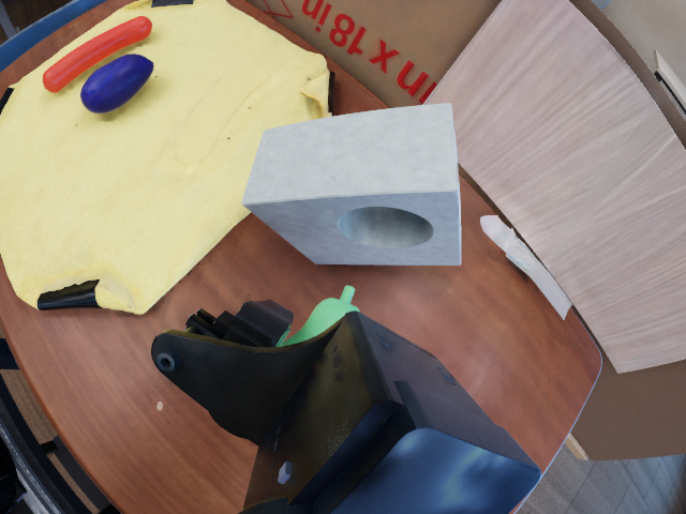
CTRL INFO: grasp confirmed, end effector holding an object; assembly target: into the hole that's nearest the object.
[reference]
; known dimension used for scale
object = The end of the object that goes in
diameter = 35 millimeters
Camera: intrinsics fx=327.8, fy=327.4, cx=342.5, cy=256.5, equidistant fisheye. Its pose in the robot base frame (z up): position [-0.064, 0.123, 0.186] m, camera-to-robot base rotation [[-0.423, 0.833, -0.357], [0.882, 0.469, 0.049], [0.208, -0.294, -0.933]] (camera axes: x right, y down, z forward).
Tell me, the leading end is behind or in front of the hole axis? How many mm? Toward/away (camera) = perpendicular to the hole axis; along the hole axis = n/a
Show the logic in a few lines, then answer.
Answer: Leading end at [350, 286], hole at [384, 230]
Gap along the axis ≈ 24.4 mm
Pushed straight in, it lands at [357, 231]
Its miss has a component of 4.3 px away from the viewer
Scale that way ≈ 0.96 px/mm
Offset = 4.3 / 0.96 = 4.5 mm
Answer: 4.5 mm behind
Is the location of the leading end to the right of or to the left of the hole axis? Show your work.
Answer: Leading end at [350, 286], hole at [384, 230]
Gap along the axis ≈ 24.4 mm
Pushed straight in, it lands at [357, 231]
Its miss has a component of 27.1 px to the left
Scale that way ≈ 2.37 px/mm
Offset = 27.1 / 2.37 = 11.4 mm
Answer: Left
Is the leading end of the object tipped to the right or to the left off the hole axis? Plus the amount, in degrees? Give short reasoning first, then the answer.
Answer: Leading end at [350, 286]
10 mm back along its center line: [341, 309]
If it were straight, that would be at [347, 310]
The difference has a component of 6.2 px to the left
At about 2.5 px/mm, that's 6.2 / 2.5 = 2.5 mm
Its tail end leans asin(2.5 / 10) = 14° that way, so its leading end points to the right
Answer: 14° right
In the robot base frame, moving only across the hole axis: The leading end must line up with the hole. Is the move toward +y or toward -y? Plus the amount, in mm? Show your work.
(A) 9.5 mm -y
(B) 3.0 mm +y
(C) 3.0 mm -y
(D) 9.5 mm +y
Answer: Move to the right ≈ 11.4 mm, along [-0.30, 0.92, 0.25]
Move away from the viewer ≈ -4.4 mm, along [-0.08, 0.23, -0.97]
y: 11.4 × 0.92 + -4.4 × 0.23 = 9.5 mm
Answer: D
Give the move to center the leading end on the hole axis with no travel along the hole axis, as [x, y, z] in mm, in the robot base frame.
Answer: [-3.1, 9.5, 7.1]
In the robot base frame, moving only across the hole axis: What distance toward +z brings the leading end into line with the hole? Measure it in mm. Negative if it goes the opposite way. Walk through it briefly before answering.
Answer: Move to the right ≈ 11.4 mm, along [-0.30, 0.92, 0.25]
Move away from the viewer ≈ -4.4 mm, along [-0.08, 0.23, -0.97]
z: 11.4 × 0.25 + -4.4 × -0.97 = 7.1 mm
Answer: 7.1
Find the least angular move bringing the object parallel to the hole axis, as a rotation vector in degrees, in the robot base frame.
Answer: [3, -9, 13]
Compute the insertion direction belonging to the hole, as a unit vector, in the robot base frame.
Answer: [-0.95, -0.31, 0.00]
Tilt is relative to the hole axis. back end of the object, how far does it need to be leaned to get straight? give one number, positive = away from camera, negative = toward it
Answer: -6°
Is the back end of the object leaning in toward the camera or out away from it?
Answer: away
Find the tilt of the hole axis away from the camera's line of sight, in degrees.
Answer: 66
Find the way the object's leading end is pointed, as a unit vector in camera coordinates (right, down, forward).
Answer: [0.37, -0.91, 0.20]
